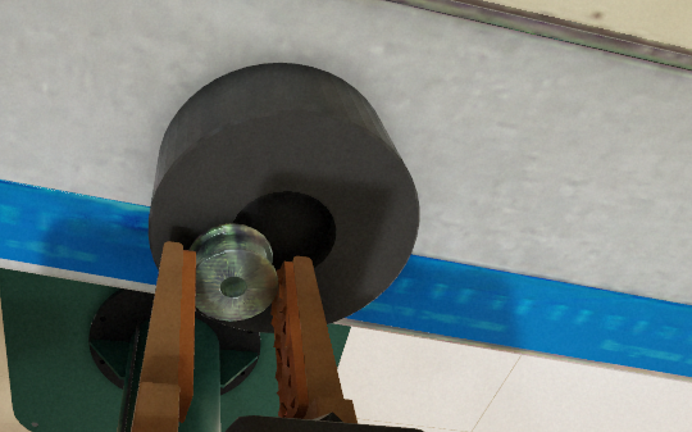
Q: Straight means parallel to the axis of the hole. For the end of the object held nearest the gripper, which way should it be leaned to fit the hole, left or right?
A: left
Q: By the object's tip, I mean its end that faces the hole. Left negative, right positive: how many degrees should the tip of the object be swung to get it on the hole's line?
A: 3°
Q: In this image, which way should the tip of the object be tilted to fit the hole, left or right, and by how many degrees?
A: Right, 3 degrees
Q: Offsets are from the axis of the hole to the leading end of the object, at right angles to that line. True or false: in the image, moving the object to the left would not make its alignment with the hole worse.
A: False
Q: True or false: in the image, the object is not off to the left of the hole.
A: False
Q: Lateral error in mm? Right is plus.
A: -13.0 mm
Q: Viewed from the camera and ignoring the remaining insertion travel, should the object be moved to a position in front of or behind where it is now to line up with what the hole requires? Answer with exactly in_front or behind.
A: in_front
